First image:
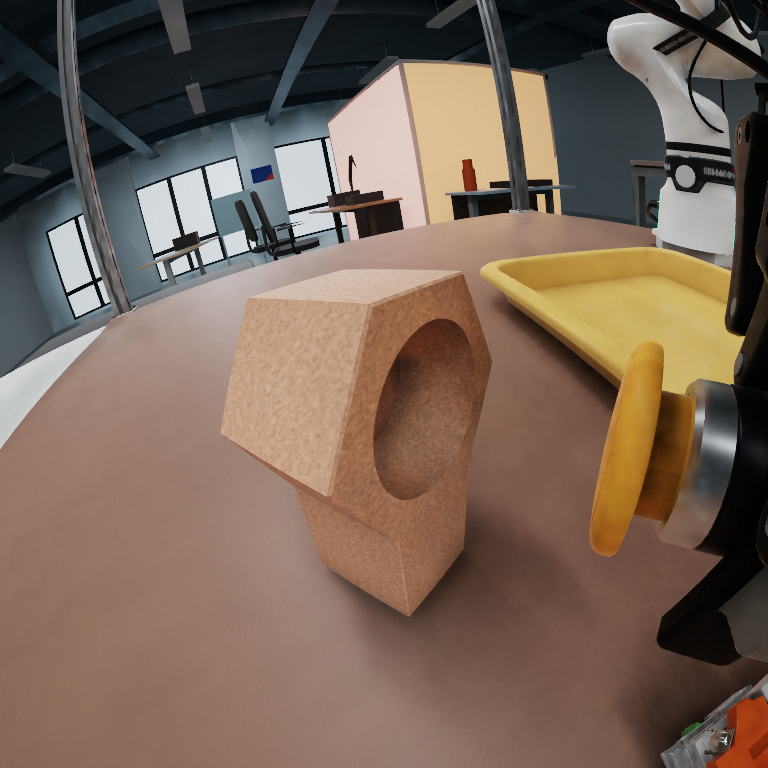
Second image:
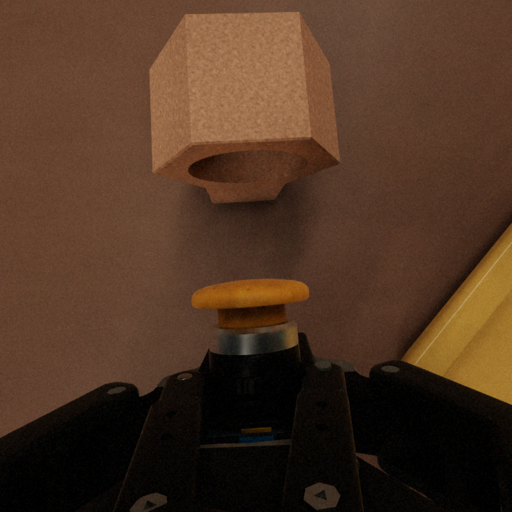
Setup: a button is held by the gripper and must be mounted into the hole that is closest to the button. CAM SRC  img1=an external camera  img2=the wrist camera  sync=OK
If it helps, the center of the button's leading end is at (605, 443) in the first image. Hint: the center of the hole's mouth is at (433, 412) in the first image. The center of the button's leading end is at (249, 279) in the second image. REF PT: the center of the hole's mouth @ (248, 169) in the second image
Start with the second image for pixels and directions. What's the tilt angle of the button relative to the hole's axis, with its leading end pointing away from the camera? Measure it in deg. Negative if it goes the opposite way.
1
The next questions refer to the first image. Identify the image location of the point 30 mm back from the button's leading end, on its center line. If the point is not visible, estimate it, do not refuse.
(749, 475)
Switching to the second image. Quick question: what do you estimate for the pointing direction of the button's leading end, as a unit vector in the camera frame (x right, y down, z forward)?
[-0.07, -0.98, 0.16]
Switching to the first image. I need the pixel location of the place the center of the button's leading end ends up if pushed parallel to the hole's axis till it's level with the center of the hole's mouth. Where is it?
(427, 398)
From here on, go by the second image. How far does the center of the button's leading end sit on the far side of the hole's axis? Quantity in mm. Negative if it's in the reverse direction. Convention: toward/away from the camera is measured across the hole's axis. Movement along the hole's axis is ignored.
-4.9
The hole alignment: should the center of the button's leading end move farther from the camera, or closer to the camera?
farther
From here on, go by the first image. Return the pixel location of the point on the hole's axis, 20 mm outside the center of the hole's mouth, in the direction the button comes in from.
(512, 433)
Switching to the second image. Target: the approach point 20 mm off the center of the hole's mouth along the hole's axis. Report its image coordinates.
(252, 222)
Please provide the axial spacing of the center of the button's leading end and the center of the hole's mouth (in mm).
40.0 mm
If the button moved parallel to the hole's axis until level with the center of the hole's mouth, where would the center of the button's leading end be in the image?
(241, 165)
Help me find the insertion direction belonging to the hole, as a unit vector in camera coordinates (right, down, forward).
[-0.07, -0.99, 0.14]
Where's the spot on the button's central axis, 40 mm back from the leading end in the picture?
(258, 404)
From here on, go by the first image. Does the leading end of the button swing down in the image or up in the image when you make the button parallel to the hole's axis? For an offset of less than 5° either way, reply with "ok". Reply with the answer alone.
ok
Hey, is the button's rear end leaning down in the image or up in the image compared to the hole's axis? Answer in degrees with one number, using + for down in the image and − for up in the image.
-1
